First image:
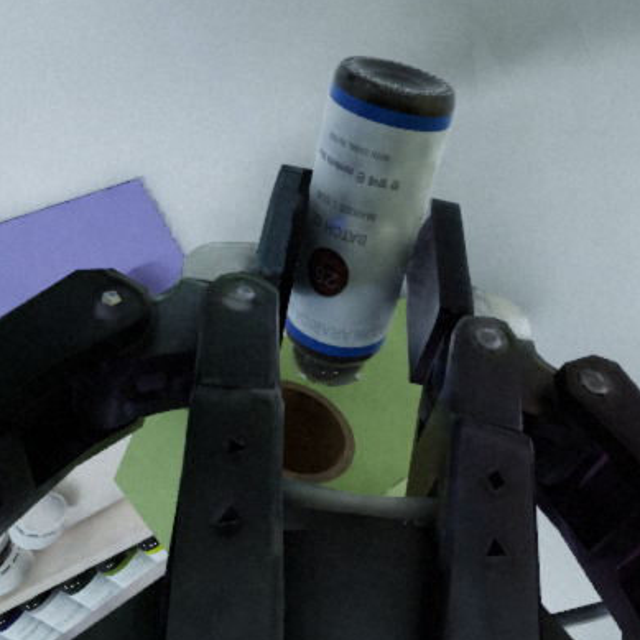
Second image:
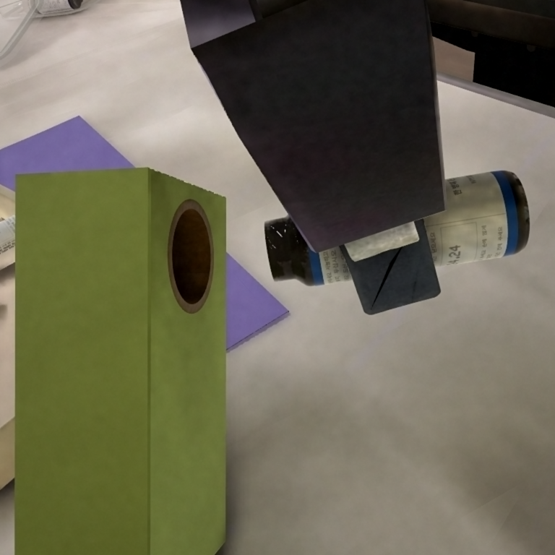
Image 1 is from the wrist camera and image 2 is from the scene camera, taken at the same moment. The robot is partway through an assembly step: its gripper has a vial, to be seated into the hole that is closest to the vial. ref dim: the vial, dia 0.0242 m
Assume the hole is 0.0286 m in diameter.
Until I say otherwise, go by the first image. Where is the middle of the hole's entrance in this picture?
(294, 427)

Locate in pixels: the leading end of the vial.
(327, 360)

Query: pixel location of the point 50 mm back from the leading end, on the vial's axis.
(374, 171)

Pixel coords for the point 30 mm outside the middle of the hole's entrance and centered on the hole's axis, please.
(344, 343)

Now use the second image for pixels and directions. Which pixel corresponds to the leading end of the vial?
(270, 251)

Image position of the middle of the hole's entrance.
(192, 256)

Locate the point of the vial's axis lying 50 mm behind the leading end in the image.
(443, 223)

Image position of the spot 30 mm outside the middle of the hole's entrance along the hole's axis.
(289, 255)

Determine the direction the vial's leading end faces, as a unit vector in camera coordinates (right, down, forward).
[-0.98, 0.16, 0.10]

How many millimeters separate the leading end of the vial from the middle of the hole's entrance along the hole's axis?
23.9 mm

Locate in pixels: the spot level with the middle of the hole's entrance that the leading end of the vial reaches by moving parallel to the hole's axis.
(194, 252)

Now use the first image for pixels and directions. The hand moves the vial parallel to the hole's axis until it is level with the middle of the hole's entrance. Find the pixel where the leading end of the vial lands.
(288, 426)

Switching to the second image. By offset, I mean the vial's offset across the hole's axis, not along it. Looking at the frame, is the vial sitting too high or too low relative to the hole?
Too high

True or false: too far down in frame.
False

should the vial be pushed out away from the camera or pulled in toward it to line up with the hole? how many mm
pulled in toward the camera, 1.1 mm

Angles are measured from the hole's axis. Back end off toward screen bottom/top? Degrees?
Toward screen top, 8.6°

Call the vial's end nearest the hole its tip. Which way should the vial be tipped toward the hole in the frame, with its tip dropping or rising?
rising

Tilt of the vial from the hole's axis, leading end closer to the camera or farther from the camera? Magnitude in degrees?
closer, 10.0 degrees

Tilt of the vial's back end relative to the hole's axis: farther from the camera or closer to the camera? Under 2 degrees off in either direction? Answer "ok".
farther

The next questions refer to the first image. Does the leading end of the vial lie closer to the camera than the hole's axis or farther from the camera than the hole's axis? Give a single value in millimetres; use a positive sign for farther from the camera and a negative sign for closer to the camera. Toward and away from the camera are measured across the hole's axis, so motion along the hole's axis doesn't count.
-0.8

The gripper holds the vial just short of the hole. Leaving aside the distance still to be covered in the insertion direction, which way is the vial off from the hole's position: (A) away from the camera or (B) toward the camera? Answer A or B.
B
